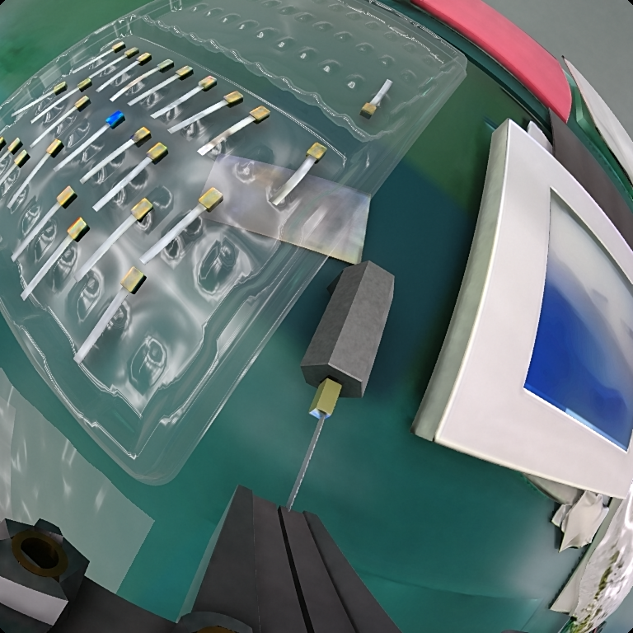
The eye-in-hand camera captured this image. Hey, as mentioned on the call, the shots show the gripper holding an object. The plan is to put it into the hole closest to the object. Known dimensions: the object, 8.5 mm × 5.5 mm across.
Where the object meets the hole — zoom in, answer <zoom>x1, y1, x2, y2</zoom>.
<zoom>250, 330, 390, 470</zoom>
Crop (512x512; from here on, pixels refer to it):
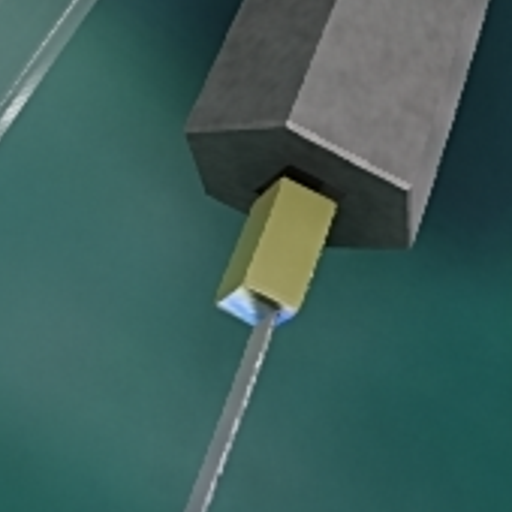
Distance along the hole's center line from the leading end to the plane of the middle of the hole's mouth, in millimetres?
2.1 mm
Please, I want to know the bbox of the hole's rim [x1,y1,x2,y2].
[253, 164, 348, 220]
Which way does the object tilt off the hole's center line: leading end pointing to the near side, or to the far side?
far side
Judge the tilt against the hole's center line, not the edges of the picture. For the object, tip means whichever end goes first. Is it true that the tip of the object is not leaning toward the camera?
Yes
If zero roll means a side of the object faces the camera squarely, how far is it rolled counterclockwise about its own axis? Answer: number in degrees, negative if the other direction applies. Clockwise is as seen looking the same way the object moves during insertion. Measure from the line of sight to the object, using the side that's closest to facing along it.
-13.6
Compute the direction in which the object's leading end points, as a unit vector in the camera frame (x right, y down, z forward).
[0.34, -0.73, 0.60]
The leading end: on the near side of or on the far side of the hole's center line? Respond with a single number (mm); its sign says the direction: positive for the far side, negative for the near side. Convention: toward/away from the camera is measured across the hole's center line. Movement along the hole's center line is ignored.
-2.6
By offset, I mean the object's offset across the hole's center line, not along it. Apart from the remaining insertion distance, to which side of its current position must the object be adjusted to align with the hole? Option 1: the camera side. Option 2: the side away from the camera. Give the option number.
2
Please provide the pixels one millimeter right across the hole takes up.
10.5
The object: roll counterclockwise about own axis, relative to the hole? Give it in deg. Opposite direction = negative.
2.0
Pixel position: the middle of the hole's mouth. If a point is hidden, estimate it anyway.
x=299, y=193
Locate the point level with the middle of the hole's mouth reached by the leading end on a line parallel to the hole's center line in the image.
x=302, y=182
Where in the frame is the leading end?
x=295, y=201
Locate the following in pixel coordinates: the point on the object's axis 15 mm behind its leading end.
x=239, y=346
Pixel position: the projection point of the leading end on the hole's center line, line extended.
x=292, y=212
